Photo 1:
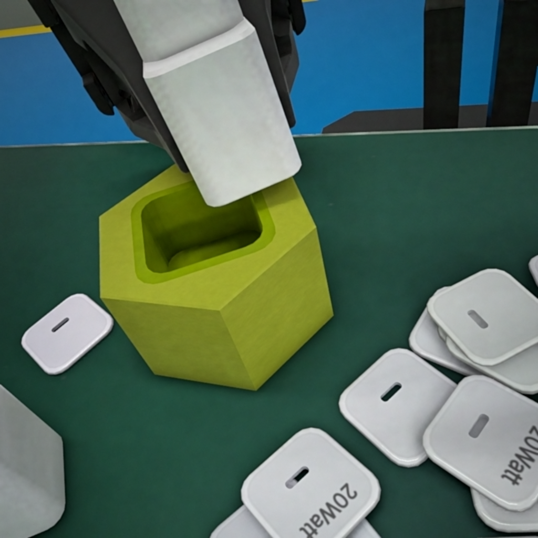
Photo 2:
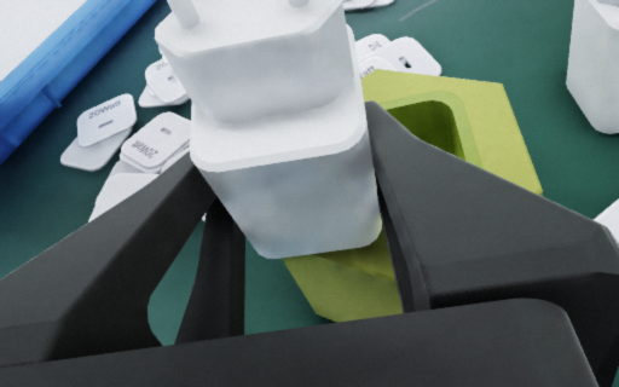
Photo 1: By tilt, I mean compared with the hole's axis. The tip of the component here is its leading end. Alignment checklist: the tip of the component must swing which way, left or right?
left
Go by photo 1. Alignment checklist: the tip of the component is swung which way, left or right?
right
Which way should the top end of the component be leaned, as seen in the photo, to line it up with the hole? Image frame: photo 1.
Right
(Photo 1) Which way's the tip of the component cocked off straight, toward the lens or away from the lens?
Toward
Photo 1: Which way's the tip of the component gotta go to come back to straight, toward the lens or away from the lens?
Away
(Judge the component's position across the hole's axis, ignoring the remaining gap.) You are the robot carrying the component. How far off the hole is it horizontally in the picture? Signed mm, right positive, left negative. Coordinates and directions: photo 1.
+21.0 mm
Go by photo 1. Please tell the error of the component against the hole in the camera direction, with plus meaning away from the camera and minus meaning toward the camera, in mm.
+11.0 mm
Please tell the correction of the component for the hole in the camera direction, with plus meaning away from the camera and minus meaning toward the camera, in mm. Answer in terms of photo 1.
-11.0 mm
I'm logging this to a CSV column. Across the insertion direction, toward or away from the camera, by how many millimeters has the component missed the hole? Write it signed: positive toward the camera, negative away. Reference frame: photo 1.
-11.0
